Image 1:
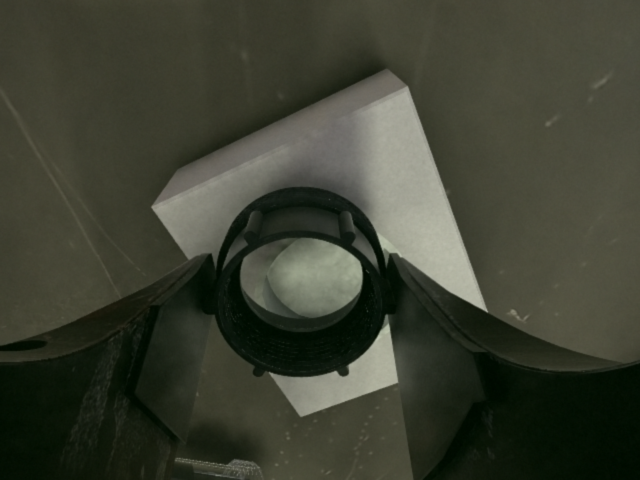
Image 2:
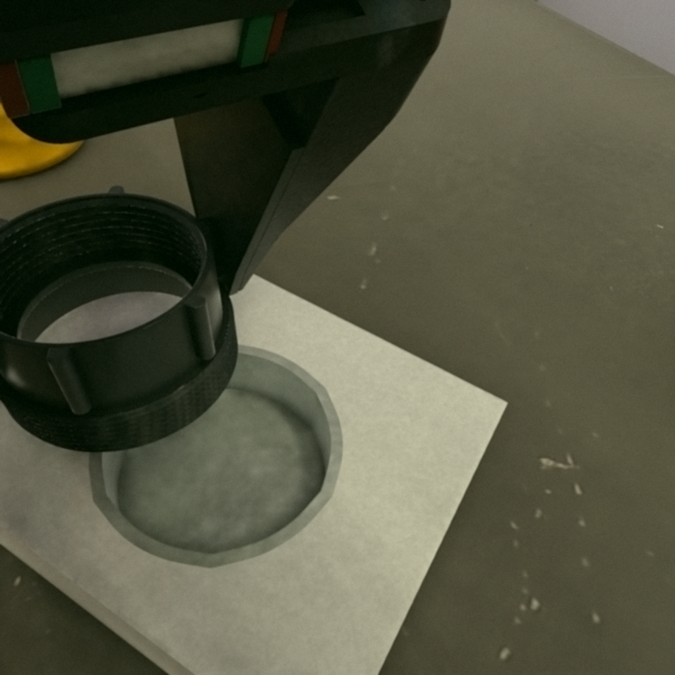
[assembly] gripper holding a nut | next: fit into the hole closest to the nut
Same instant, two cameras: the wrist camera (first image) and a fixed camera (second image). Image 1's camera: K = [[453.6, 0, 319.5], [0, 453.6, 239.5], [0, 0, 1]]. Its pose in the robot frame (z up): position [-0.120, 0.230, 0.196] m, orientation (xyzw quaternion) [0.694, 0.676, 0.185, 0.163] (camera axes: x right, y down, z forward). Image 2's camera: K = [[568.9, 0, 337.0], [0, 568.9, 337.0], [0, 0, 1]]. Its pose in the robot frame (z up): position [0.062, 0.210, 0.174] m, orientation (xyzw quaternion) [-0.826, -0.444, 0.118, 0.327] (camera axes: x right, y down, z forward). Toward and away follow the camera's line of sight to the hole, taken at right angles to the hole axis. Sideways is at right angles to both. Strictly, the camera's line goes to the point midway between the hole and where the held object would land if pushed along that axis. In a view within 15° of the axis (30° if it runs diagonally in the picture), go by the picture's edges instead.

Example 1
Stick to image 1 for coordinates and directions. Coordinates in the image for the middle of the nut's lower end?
[303, 261]
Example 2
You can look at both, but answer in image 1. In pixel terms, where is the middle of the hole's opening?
[333, 293]
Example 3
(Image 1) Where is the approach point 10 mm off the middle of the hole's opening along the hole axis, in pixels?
[335, 308]
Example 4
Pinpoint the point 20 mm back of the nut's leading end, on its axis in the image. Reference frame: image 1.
[302, 289]
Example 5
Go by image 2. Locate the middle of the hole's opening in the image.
[220, 439]
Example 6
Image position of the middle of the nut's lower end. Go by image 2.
[127, 358]
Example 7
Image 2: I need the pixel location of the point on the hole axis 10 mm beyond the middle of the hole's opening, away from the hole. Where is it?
[217, 418]
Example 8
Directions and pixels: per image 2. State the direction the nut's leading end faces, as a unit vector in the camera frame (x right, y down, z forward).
[-0.04, 0.68, 0.73]
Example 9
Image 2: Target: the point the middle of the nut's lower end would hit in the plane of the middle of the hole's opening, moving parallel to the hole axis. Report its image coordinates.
[137, 391]
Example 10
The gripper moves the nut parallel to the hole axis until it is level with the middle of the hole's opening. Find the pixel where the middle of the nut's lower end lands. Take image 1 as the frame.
[303, 241]
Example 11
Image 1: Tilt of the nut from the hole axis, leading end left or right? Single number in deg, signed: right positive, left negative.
+1
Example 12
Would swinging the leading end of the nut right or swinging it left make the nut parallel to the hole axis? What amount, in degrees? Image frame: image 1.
1° left
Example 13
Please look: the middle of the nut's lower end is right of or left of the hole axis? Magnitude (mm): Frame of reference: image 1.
11.0 mm left
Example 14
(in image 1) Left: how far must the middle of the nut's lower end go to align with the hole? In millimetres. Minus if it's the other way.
-11.0
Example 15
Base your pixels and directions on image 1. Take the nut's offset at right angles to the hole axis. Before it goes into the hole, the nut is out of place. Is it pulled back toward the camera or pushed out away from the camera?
Pulled back
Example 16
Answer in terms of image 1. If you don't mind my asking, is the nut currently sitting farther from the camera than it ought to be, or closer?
closer
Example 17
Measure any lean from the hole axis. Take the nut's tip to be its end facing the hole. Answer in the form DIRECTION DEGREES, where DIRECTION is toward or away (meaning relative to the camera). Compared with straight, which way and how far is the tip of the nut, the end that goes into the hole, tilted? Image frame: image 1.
away 4
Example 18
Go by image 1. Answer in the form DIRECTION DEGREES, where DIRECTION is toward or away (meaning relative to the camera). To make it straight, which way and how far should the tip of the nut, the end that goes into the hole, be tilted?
toward 4
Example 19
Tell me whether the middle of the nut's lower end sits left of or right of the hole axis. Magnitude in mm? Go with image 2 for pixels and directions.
18.1 mm left
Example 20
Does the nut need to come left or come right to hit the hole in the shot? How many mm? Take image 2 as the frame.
Right, 18.1 mm
